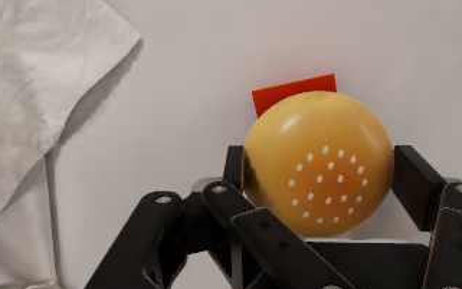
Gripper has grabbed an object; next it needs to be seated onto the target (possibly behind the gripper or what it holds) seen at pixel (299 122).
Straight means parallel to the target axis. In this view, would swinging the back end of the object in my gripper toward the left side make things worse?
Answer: No

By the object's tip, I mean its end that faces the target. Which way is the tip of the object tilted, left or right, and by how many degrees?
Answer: Left, 4 degrees

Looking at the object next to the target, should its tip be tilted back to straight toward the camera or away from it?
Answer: Its tip should be tilted back toward the camera.

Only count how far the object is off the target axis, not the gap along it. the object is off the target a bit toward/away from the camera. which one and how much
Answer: away, 21.6 mm

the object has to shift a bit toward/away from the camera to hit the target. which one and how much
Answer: toward, 21.6 mm

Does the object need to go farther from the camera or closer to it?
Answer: Closer to the camera, by 21.6 mm.
